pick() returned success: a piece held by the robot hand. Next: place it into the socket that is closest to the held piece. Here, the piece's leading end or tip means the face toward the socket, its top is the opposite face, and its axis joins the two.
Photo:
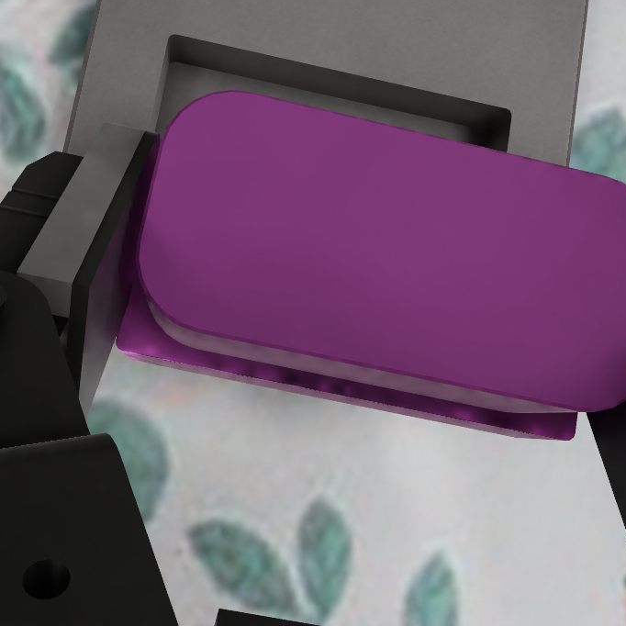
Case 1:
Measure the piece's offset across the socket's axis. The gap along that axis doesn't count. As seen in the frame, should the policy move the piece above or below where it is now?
Above

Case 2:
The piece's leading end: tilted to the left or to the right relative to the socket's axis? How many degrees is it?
Right, 1°

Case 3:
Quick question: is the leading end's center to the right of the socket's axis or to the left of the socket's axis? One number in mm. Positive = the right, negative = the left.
-0.5

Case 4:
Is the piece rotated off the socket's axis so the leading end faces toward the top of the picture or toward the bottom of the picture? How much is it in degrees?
Down, 1°

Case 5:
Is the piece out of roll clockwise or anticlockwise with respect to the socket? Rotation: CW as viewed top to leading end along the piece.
Clockwise
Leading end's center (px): [346, 299]
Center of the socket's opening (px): [330, 159]
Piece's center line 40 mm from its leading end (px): [410, 251]
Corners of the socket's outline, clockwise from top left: [169, 32], [512, 110], [489, 285], [131, 214]
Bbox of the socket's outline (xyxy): [131, 32, 512, 285]
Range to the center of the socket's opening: 15.7 cm
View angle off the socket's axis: 19°
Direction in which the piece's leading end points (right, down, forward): [-0.14, 0.17, 0.98]
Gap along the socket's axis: 16.8 mm
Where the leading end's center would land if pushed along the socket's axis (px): [328, 310]
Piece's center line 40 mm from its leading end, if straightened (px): [416, 259]
